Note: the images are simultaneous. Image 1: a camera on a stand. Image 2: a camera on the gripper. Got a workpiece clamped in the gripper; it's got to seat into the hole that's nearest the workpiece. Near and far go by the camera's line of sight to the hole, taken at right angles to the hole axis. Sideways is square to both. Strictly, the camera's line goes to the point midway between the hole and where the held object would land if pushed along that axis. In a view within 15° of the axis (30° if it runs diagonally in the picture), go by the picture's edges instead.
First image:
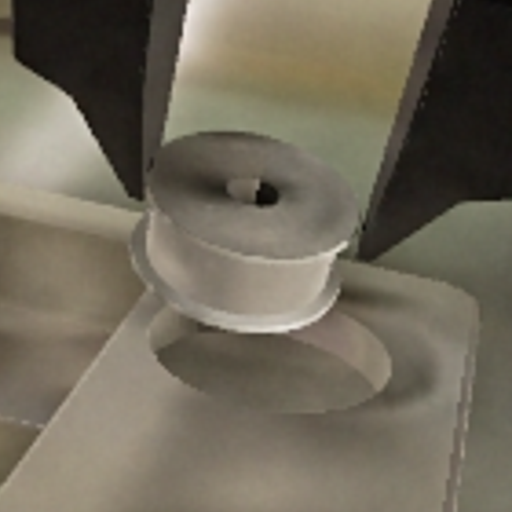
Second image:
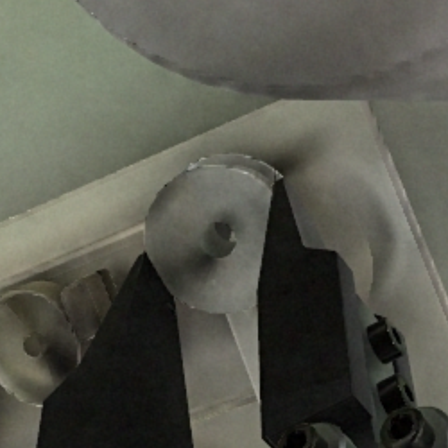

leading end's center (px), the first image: x=235, y=262
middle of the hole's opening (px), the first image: x=270, y=346
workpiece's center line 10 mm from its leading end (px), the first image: x=253, y=195
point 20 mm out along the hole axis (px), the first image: x=299, y=182
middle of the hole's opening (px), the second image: x=298, y=265
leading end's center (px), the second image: x=231, y=223
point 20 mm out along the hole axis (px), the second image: x=255, y=286
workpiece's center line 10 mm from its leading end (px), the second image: x=218, y=239
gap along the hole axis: 3.8 mm
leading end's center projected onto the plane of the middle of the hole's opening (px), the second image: x=240, y=220
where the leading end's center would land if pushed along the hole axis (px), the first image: x=230, y=291
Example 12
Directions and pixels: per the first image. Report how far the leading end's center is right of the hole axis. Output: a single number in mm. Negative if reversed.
-5.6
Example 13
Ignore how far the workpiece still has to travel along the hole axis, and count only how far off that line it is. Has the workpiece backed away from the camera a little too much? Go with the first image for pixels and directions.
Yes
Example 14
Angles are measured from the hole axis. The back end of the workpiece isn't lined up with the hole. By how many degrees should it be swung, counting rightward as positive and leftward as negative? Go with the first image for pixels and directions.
-5°
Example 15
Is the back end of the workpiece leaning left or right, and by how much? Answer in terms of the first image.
Right, 5°
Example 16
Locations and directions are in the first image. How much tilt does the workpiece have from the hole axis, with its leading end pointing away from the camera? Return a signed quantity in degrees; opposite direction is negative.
12
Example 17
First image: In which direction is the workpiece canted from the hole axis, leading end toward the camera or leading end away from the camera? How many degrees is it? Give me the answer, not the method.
12 degrees away
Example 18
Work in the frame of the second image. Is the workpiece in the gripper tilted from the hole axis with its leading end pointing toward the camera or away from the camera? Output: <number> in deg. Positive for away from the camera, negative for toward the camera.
6
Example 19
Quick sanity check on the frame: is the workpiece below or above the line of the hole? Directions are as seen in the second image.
Above
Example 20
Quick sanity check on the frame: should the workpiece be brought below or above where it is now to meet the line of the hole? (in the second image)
Below
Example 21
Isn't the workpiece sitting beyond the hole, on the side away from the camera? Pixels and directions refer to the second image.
Yes
